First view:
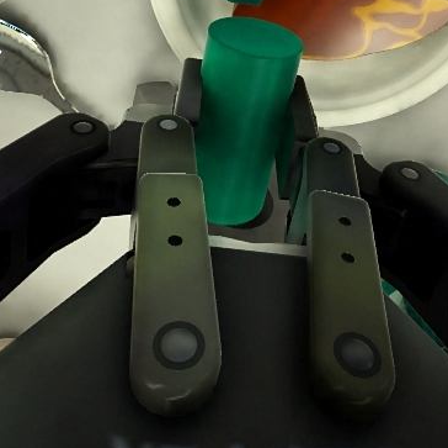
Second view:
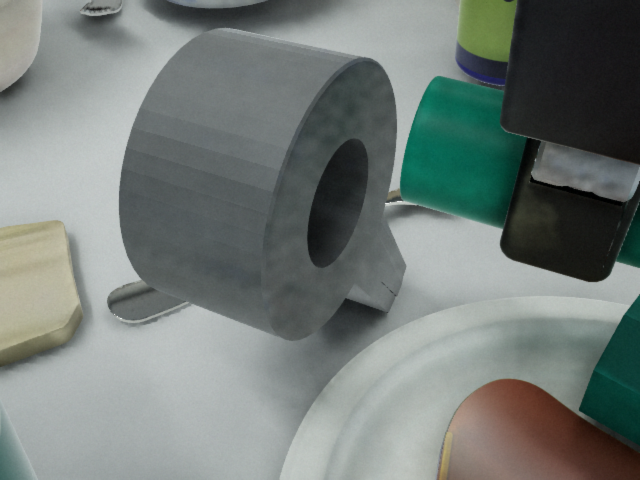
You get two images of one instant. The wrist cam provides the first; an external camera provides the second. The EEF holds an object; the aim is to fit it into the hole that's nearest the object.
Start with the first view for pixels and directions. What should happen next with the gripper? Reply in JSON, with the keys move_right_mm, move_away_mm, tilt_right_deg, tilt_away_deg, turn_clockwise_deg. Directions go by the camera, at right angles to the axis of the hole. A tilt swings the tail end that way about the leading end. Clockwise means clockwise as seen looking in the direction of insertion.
{"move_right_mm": 4.2, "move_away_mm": 19.1, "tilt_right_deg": 6, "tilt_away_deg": -3, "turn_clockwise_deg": 0}

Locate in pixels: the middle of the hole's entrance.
(234, 196)

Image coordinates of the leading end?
(222, 195)

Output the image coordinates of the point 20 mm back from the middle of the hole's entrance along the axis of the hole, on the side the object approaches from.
(248, 157)

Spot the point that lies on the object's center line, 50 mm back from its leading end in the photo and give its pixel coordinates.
(250, 64)

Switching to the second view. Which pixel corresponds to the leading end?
(420, 138)

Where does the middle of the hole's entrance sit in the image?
(339, 204)

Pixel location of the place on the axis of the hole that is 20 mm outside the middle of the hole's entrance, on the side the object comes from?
(418, 227)

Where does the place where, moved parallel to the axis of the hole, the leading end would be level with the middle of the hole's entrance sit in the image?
(355, 122)

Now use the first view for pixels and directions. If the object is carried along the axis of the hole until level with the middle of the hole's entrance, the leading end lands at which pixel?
(210, 227)
